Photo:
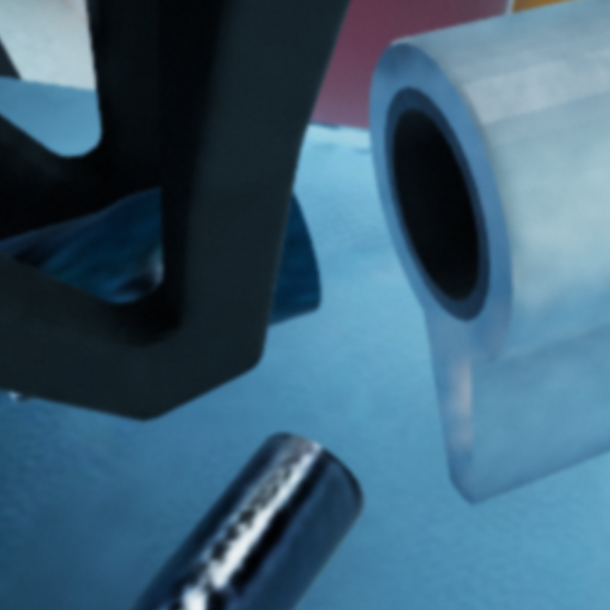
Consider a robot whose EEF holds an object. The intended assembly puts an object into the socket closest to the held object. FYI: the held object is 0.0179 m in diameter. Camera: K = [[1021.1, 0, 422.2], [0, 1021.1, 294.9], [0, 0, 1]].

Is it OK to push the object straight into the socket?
Yes. It's lined up and straight, so guide it straight in.
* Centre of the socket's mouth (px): (433, 206)
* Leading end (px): (291, 234)
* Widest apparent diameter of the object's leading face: 162 px
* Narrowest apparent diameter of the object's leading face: 34 px
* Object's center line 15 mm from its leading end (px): (159, 275)
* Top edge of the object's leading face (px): (266, 155)
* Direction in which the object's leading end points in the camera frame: [0.90, -0.31, 0.30]
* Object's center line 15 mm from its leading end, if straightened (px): (158, 271)
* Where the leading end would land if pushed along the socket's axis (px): (435, 193)
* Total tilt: 2°
